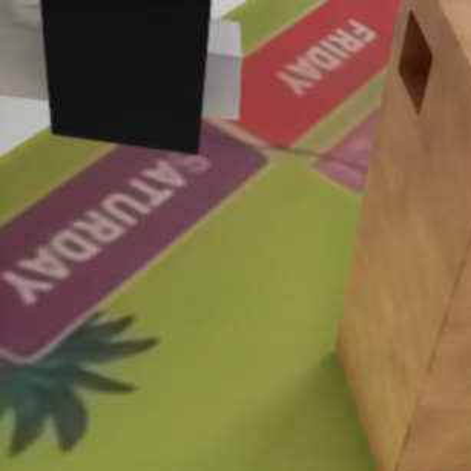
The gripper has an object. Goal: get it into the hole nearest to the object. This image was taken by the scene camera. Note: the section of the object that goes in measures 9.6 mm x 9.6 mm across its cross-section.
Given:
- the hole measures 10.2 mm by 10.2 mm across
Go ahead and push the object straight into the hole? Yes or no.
No. Swing the object's rear end 7° toward the bottom of the picture and 8° toward the viewer, pivoting on its leading end. Twist it 6° clockwise, as seen from its rear end. Shift the object 2 mm toward the top of the picture and 3 mm away from the viewer. Then guide it straight in.
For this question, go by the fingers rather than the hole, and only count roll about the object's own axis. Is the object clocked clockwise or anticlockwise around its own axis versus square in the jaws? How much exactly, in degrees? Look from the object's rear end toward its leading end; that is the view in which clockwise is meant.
7° anticlockwise
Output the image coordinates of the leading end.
(239, 71)
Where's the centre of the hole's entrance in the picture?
(414, 63)
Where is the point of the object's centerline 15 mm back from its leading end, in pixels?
(105, 52)
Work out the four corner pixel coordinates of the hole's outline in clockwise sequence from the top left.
(410, 7), (433, 56), (419, 118), (397, 70)
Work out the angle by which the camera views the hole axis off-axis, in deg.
70
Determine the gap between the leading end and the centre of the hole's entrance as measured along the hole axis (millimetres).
24
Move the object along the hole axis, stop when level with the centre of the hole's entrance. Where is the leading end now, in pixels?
(422, 76)
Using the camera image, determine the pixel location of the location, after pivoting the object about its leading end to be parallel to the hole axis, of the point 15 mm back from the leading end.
(106, 68)
